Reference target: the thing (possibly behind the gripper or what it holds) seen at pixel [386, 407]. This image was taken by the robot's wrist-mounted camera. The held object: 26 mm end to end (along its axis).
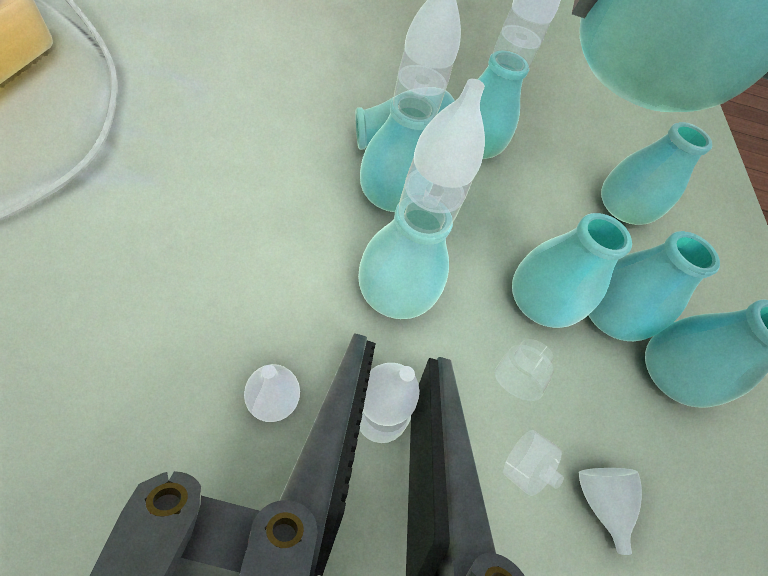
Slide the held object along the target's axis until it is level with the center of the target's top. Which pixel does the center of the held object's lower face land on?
x=381, y=405

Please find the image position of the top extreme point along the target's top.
x=386, y=381

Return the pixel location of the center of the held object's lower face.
x=386, y=396

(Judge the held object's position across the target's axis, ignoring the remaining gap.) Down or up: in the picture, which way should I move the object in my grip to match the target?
down

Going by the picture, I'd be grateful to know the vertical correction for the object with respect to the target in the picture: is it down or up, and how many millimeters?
Down, 1.0 mm

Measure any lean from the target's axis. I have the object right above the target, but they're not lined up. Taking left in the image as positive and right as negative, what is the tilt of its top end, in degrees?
-3°

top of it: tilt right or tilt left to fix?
left

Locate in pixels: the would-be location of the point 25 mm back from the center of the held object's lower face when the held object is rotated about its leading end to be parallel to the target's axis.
x=401, y=370

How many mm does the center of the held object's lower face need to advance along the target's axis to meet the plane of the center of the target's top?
10.5 mm

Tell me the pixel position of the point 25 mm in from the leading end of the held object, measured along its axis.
x=406, y=374

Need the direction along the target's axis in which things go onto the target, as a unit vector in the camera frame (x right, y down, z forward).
[-0.17, 0.51, 0.84]

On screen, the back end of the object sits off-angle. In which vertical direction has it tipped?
Down

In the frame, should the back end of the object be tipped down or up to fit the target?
up

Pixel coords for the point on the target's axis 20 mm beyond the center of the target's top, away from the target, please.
x=397, y=390

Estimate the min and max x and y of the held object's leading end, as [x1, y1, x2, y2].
[357, 368, 414, 426]

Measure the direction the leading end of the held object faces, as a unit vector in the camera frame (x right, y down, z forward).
[-0.23, 0.47, 0.85]
